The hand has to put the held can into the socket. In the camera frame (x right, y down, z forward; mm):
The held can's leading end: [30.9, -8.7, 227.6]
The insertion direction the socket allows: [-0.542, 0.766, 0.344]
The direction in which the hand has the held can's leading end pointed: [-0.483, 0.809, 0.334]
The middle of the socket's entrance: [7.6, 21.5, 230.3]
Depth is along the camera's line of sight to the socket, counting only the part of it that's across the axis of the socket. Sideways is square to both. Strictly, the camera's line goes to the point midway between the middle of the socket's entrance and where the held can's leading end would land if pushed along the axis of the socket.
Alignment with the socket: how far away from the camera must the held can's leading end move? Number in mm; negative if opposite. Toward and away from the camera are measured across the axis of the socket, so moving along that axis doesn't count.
-10.6
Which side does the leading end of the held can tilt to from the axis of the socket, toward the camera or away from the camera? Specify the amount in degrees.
0 deg
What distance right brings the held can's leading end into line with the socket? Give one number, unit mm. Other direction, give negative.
-0.6
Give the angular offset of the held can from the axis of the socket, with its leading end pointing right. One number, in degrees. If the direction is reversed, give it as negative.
4
